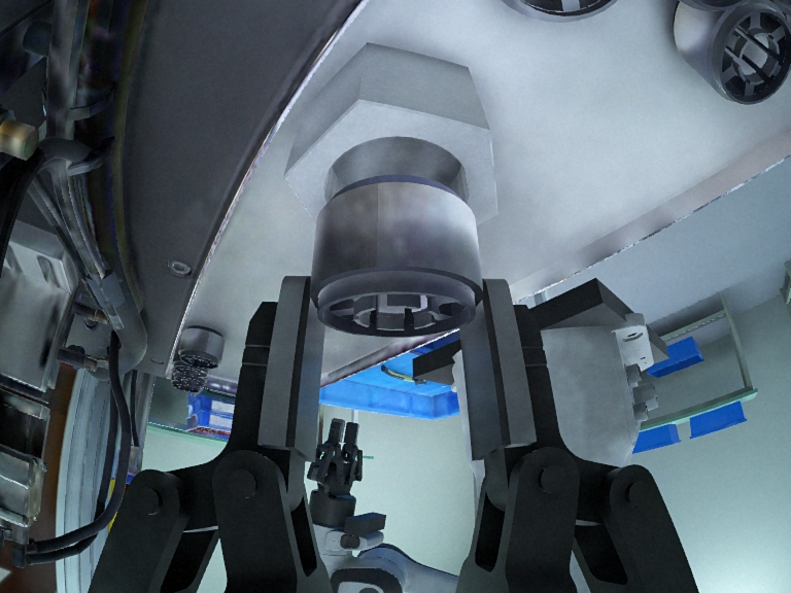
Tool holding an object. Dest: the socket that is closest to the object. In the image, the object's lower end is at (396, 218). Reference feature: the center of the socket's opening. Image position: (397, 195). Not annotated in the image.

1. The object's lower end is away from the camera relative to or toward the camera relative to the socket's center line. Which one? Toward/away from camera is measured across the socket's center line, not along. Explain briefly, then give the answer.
Leading end at (396, 218), socket at (397, 195)
Gap along the axis ≈ 11.7 mm
Pushed straight in, it lands at (395, 183)
Its miss has a component of 11.4 px toward the camera
Scale that way ≈ 2.79 px/mm
Offset = 11.4 / 2.79 = 4.1 mm
=> Toward
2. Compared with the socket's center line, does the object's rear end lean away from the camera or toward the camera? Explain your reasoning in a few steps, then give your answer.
If it were straight, the object would be seen about 49° from end-on
It's seen about 58° from end-on
Its rear end leans 58 - 49 = 9° away from the camera, so its leading end points toward the camera
=> Away
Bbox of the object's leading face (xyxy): [326, 174, 465, 250]
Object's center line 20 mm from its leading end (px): (396, 301)
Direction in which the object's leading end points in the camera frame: [0.00, -0.94, 0.34]
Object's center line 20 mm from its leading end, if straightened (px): (396, 294)
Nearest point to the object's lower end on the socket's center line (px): (397, 229)
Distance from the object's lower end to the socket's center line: 4.1 mm
